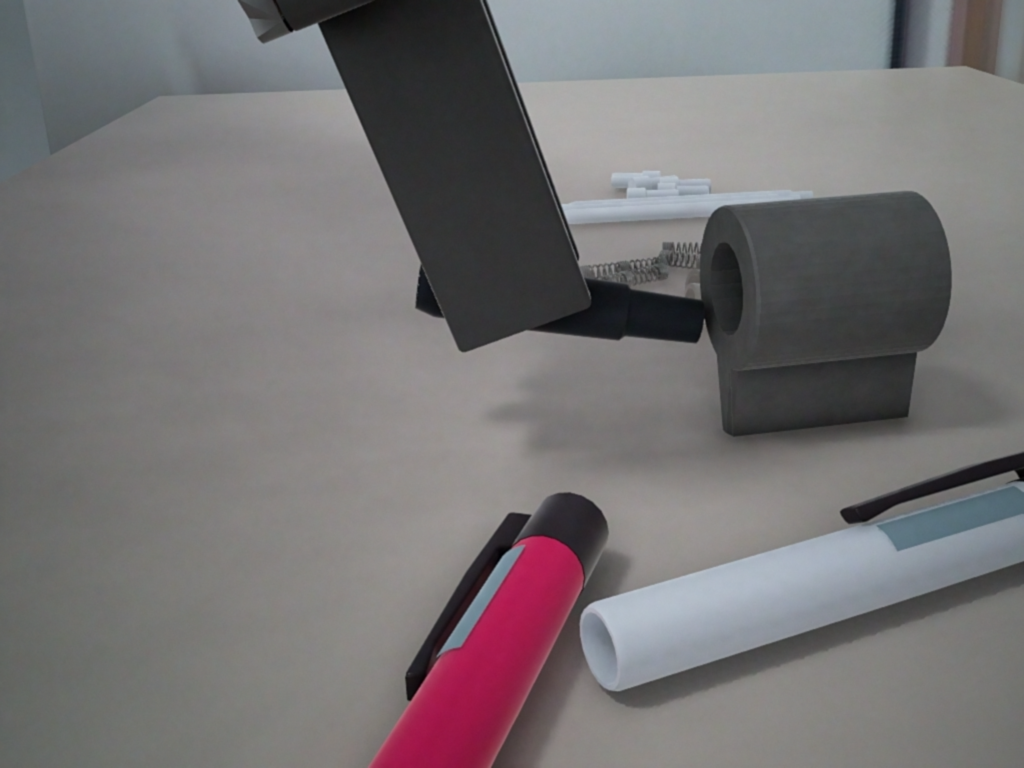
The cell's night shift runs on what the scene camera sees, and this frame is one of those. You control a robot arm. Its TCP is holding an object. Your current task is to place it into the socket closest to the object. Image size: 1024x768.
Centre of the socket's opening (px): [726, 288]
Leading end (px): [698, 321]
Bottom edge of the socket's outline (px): [730, 335]
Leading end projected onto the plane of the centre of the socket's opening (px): [709, 320]
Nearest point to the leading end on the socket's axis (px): [713, 289]

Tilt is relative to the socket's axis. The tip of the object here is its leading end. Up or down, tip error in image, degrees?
Down 13°

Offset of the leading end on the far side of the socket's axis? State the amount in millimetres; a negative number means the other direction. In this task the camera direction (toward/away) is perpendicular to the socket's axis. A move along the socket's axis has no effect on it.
10.0

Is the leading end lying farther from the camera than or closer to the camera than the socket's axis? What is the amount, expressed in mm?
10.0 mm farther

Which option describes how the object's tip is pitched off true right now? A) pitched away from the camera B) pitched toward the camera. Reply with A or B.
B
